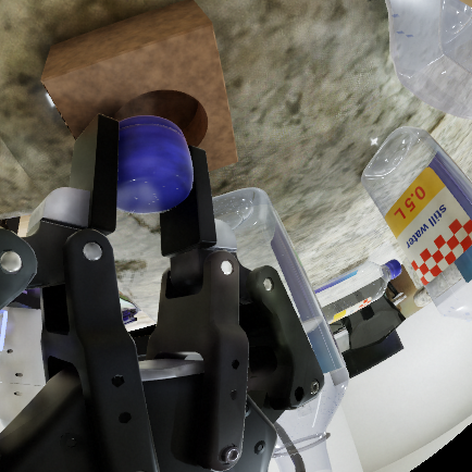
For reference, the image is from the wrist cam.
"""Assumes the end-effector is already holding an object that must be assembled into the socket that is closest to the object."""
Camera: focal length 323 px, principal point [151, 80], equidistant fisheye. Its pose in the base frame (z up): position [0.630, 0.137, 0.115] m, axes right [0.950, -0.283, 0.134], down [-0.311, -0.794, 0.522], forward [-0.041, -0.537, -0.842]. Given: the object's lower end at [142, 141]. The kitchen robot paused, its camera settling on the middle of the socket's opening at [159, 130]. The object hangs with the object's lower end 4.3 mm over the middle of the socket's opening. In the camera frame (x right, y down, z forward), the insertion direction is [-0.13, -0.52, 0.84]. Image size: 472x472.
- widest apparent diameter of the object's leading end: 81 px
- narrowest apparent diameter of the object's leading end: 50 px
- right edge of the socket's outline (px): [208, 120]
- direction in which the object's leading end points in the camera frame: [-0.08, -0.65, 0.76]
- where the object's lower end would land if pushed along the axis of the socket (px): [141, 133]
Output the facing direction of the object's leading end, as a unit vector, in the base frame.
[0.09, 0.13, -0.99]
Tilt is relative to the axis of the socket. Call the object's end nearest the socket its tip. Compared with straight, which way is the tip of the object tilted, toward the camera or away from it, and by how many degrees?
Toward the camera, 8°
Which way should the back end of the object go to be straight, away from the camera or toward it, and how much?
Toward the camera, 8 degrees.
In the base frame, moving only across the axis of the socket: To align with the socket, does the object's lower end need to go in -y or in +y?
-y
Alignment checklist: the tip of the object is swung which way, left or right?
right
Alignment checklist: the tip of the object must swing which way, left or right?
left
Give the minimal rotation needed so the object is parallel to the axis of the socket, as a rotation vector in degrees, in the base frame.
[-8, 5, 0]
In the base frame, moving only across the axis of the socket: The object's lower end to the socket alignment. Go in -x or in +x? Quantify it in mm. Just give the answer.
+x, 6.6 mm
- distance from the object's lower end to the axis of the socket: 6.8 mm
